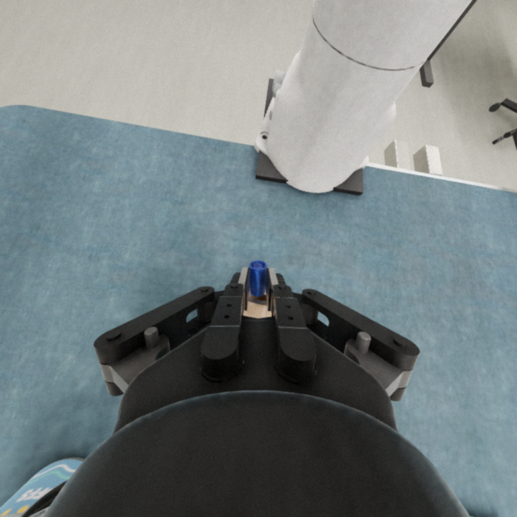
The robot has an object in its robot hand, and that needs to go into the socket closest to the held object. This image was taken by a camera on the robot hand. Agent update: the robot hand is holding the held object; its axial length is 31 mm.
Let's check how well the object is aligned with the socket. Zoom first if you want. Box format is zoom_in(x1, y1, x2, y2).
zoom_in(200, 230, 300, 330)
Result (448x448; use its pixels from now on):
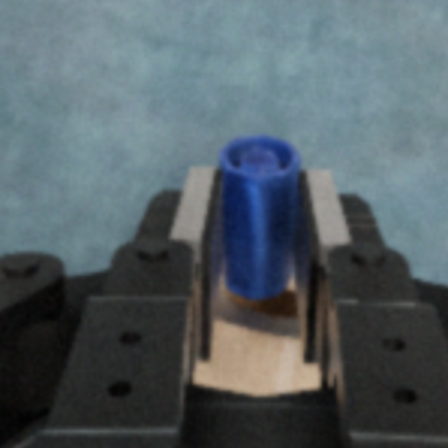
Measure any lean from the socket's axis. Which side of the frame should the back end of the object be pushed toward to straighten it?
Right
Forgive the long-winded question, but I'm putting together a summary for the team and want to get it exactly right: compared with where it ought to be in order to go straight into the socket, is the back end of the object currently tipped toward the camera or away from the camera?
Toward
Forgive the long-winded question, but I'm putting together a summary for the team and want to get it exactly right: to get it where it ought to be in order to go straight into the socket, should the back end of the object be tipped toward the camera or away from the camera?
Away
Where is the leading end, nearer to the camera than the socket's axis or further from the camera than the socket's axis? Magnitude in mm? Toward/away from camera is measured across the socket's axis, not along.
Can't tell exactly from this view: somewhere between 7.0 mm nearer and 3.0 mm further. A closer look or another angle would help.
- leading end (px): [256, 276]
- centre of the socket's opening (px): [276, 300]
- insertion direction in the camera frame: [-0.16, 0.98, 0.07]
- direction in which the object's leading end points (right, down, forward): [-0.02, 0.87, 0.50]
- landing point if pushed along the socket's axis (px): [252, 297]
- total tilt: 27°
